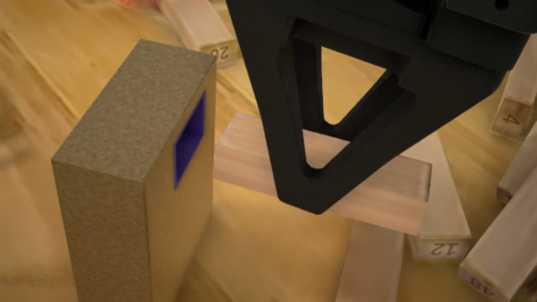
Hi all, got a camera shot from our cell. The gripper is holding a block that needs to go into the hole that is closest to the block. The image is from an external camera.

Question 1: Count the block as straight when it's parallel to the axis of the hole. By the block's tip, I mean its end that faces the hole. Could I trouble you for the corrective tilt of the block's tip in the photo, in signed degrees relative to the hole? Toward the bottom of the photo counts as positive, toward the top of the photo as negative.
+2°

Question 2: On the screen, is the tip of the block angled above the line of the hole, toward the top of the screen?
Yes

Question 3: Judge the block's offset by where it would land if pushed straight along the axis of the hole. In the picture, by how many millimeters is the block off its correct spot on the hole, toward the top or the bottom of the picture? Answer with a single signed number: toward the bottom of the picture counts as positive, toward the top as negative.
-1 mm

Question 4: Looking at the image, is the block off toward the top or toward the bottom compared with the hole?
It's off toward the top of the image.
